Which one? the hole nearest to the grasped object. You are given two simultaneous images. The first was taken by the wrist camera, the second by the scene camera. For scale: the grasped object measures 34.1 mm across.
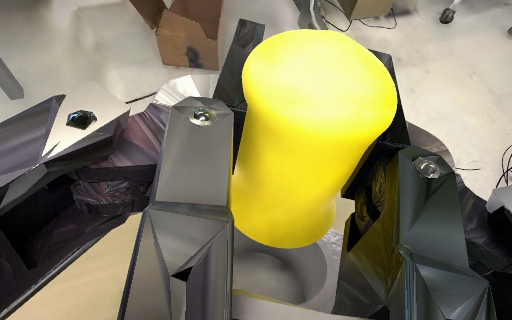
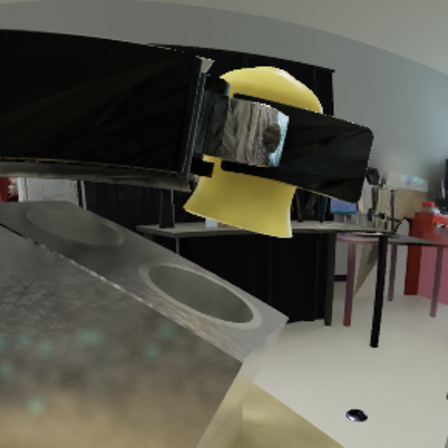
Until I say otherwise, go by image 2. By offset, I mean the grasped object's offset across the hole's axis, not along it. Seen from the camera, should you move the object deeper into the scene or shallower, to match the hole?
Shallower
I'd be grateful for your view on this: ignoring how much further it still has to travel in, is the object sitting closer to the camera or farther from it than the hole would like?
farther
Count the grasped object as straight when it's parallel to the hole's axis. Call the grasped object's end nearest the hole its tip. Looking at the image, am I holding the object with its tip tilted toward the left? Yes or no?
No
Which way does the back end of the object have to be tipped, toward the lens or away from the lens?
Toward the lens
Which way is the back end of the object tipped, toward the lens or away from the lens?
Away from the lens
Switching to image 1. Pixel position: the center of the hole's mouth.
(276, 255)
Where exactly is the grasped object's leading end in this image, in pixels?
(278, 196)
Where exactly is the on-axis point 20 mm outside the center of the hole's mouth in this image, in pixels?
(295, 213)
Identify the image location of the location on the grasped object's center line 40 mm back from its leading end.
(320, 81)
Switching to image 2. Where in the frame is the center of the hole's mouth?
(201, 292)
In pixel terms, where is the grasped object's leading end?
(237, 221)
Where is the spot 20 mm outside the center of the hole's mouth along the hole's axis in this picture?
(228, 234)
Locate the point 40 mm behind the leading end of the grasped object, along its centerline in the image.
(268, 98)
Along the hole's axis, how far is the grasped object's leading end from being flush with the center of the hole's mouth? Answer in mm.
23.8 mm
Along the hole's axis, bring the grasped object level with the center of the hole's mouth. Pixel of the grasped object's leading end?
(206, 288)
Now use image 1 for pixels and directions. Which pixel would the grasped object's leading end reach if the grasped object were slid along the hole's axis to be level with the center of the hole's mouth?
(258, 247)
